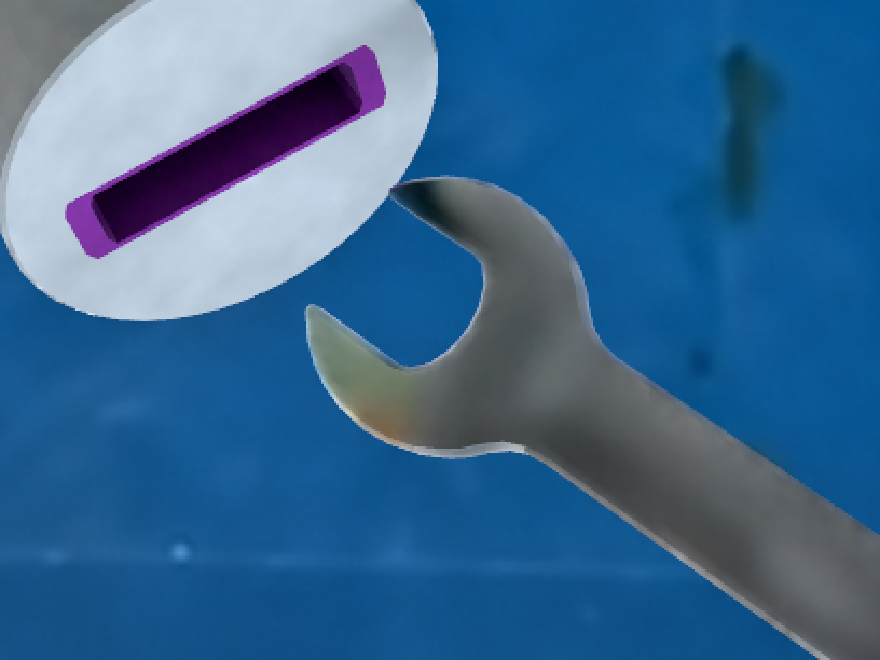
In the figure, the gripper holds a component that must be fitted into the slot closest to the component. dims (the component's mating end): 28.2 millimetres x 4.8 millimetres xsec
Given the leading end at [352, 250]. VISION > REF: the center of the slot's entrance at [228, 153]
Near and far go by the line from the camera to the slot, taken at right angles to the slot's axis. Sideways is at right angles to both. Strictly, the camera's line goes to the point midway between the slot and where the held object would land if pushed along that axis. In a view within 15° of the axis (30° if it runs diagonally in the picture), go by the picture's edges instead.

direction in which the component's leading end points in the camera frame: [-0.74, -0.52, 0.42]
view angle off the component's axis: 72°
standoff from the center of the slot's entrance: 0.0177 m
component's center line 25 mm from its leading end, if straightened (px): [470, 429]
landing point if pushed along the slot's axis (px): [280, 142]
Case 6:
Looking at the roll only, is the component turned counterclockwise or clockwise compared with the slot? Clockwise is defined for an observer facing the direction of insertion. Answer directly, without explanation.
counterclockwise
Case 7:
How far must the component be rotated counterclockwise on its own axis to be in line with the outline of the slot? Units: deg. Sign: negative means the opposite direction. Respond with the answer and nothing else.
-18
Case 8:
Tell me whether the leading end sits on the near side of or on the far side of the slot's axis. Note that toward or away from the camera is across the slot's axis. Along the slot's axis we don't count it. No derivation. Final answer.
far side
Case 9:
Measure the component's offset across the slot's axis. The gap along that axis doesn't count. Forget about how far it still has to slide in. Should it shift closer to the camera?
Yes
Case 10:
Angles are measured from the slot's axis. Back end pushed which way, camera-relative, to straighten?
Toward the camera.
